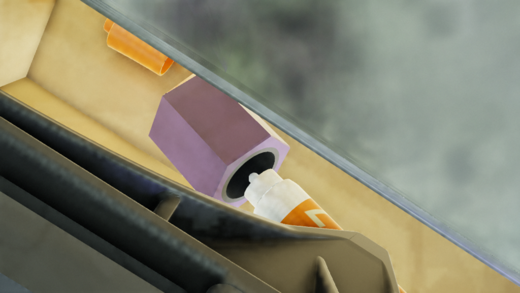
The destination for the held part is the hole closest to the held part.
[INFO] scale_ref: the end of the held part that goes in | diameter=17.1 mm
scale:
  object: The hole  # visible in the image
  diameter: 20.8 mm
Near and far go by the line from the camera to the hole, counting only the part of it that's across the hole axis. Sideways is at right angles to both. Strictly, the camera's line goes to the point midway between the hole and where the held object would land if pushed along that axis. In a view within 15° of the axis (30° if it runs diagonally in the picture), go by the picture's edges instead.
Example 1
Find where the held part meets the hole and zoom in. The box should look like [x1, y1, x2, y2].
[200, 90, 350, 240]
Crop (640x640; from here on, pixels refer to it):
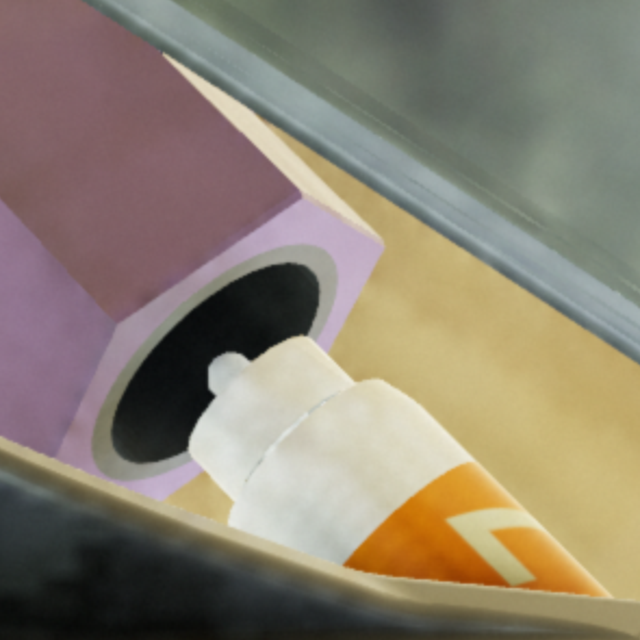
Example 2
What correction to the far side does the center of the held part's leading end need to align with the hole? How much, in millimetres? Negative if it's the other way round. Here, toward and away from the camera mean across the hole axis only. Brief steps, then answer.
Leading end at (215, 360), hole at (217, 364)
Gap along the axis ≈ 2.0 mm
Pushed straight in, it lands at (199, 343)
Its miss has a component of 28.6 px to the near side
Scale that way ≈ 5.46 px/mm
Offset = 28.6 / 5.46 = 5.2 mm
Answer: 5.2
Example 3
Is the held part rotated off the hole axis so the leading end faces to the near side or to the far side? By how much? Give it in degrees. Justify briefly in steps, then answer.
If it were straight, the held part would be seen about 65° from end-on
It's seen about 71° from end-on
Its back end leans 71 - 65 = 6° to the far side, so its leading end points to the near side
Answer: 6° to the near side
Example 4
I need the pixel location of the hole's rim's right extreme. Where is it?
(314, 273)
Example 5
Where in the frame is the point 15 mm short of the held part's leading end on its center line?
(350, 499)
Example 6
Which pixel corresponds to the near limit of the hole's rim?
(177, 322)
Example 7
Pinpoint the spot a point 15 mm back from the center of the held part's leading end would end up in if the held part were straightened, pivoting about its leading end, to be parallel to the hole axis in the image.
(344, 496)
